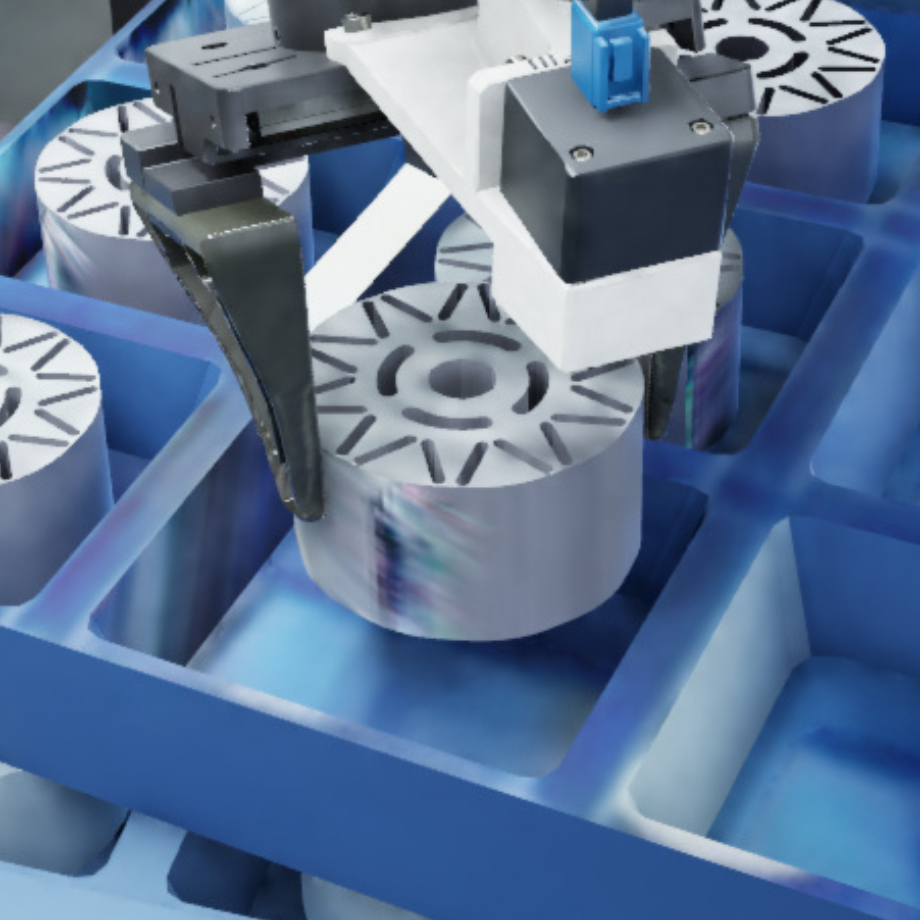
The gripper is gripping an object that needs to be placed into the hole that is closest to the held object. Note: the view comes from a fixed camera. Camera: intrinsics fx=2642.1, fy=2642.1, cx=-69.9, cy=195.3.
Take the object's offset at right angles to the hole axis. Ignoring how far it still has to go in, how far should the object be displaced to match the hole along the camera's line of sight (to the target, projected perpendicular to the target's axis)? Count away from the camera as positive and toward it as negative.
-7 mm
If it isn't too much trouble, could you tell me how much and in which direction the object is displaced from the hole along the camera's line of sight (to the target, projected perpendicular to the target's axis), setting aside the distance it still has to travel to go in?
7 mm away from the camera
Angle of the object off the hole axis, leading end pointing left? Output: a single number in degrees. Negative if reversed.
0
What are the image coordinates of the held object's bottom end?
(465, 528)
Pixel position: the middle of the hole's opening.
(401, 561)
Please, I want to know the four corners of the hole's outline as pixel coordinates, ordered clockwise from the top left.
(282, 379), (721, 493), (548, 787), (74, 631)
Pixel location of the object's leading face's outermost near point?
(471, 641)
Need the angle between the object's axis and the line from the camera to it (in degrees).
51
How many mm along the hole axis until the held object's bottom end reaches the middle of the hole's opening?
4 mm
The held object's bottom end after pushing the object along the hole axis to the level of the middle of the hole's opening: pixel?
(465, 541)
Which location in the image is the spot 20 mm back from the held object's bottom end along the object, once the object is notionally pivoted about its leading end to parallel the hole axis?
(463, 456)
